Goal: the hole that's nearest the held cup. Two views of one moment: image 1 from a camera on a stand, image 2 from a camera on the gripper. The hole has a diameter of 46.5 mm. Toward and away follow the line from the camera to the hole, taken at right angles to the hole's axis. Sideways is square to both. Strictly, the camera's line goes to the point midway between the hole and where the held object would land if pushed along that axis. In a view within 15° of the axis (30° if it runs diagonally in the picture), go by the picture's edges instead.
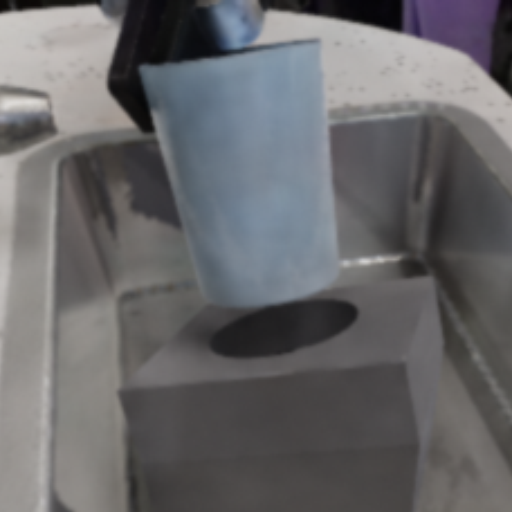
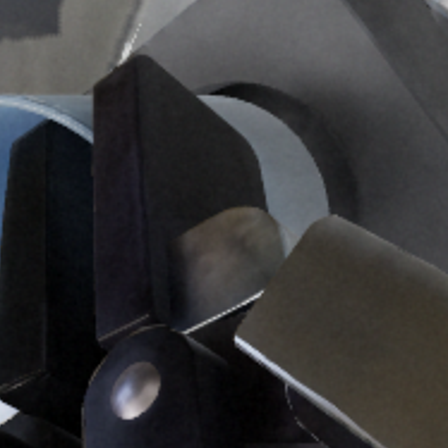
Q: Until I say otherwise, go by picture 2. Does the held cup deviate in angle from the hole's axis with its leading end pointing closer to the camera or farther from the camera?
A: closer
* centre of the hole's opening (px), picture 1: [283, 326]
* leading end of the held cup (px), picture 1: [271, 283]
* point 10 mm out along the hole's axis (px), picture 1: [276, 295]
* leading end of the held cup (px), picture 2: [215, 214]
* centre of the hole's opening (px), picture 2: [235, 206]
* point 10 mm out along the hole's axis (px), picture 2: [218, 213]
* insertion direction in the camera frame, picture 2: [0.33, -0.05, 0.94]
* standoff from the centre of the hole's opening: 13.9 mm
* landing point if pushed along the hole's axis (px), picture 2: [239, 204]
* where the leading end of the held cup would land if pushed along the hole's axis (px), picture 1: [281, 326]
